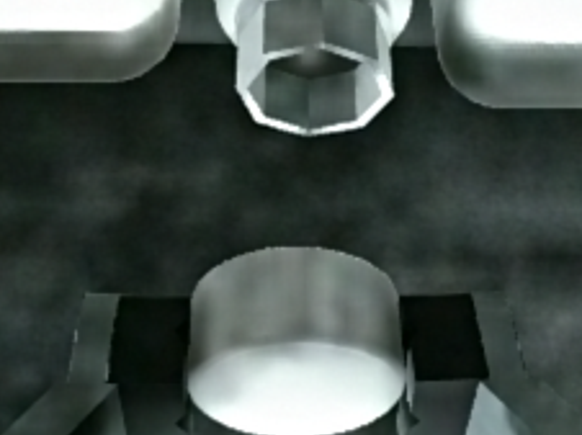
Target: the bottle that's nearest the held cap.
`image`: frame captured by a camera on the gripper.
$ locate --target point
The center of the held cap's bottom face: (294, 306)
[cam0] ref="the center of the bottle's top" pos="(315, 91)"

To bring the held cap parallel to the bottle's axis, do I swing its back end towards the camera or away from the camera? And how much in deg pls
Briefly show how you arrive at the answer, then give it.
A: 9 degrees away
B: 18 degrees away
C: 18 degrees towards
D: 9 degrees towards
If it were straight, the held cap would be seen about 66° from end-on
It's seen about 57° from end-on
Its back end leans 66 - 57 = 9° towards the camera, so its leading end points away from the camera
Final answer: A
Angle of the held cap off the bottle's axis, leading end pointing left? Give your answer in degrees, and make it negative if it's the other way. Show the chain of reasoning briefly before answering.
Leading end at (294, 306)
10 mm back along its center line: (295, 366)
If it were straight, that would be at (294, 371)
The difference has a component of 0.9 px right
At about 7.29 px/mm, that's 0.9 / 7.29 = 0.1 mm
Its back end leans asin(0.1 / 10) = 1° that way, so its leading end points left
Final answer: +1
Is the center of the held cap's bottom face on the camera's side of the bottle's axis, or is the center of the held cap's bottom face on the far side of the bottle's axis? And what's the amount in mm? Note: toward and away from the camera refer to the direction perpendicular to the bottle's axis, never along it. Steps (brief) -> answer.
Leading end at (294, 306), bottle at (315, 91)
Gap along the axis ≈ 33.0 mm
Pushed straight on, it lands at (295, 118)
Its miss has a component of 26.2 px away from the camera
Scale that way ≈ 3.68 px/mm
Offset = 26.2 / 3.68 = 7.1 mm
Final answer: 7.1 mm to the far side
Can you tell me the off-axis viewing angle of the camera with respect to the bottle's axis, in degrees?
54
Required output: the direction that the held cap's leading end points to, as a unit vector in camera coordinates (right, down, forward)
[-0.01, -0.65, 0.76]
